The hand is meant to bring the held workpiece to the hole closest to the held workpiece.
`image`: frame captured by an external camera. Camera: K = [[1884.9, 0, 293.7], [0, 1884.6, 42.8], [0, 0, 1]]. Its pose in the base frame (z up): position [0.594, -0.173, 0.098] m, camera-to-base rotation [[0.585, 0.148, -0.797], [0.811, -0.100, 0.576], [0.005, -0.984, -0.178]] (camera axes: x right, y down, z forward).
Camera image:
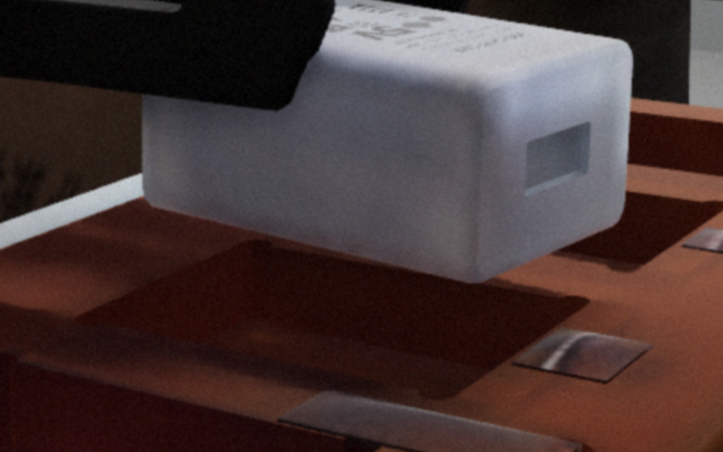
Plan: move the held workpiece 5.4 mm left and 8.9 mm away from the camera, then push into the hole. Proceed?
No. That move goes the wrong way. Twist the held workpiece 7.6° counterclockwise, as seen from its back end. Move the held workpiece 5.4 mm left and 8.9 mm towards the camera. Then guide it straight in.

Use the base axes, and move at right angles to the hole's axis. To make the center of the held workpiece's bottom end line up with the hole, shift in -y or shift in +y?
-y

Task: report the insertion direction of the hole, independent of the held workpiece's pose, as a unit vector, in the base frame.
[0.00, 0.00, -1.00]

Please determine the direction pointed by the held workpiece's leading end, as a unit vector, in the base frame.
[-0.01, 0.00, -1.00]

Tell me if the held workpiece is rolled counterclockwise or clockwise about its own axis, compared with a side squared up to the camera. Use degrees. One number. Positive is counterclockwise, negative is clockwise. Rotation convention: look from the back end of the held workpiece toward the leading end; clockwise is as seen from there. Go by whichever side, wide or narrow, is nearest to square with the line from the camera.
-35.7

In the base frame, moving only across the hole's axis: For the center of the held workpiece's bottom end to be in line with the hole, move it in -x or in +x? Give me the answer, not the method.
+x

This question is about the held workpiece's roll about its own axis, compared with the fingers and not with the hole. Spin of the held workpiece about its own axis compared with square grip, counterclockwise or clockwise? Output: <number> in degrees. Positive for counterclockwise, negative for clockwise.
-6.3

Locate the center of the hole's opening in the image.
[336, 309]

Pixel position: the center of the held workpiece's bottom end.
[384, 218]

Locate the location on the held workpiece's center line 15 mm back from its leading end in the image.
[387, 92]

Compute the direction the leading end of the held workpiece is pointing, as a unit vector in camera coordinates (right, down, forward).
[-0.01, 0.98, 0.19]

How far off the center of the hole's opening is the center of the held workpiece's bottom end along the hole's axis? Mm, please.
8.3 mm

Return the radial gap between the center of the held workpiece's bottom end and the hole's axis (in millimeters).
10.4 mm
